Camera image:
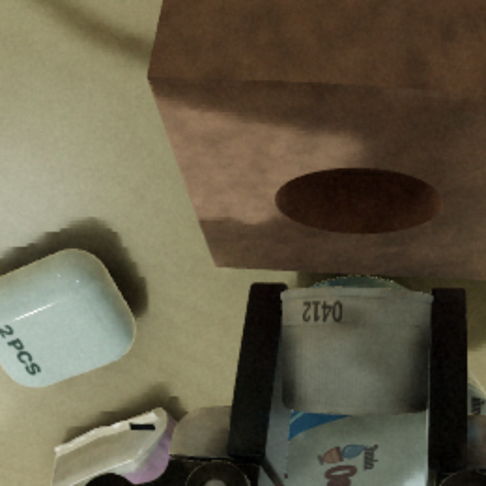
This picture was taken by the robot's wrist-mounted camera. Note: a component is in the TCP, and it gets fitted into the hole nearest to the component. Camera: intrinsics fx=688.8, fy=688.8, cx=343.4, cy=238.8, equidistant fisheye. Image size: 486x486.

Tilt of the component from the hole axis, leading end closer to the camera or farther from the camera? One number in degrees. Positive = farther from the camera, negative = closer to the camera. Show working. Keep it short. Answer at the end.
If it were straight, the component would be seen about 75° from end-on
It's seen about 84° from end-on
Its back end leans 84 - 75 = 9° farther from the camera, so its leading end points closer to the camera
Answer: -9

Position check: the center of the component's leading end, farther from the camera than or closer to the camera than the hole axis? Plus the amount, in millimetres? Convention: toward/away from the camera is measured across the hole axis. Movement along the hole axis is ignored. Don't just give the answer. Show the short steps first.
Leading end at (358,296), hole at (358,204)
Gap along the axis ≈ 15.8 mm
Pushed straight in, it lands at (360,224)
Its miss has a component of 19.7 px farther from the camera
Scale that way ≈ 1.83 px/mm
Offset = 19.7 / 1.83 = 10.8 mm
Answer: 10.8 mm farther

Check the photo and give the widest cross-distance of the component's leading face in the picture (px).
158

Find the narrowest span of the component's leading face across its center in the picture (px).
17

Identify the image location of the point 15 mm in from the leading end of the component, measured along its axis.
(356,369)

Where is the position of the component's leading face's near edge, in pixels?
(359,286)

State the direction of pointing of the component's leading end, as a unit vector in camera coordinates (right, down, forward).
[0.03, -0.98, 0.19]

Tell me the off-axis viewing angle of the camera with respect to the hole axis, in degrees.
67

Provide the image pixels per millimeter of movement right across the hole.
5.1

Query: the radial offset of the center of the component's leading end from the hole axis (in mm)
10.7
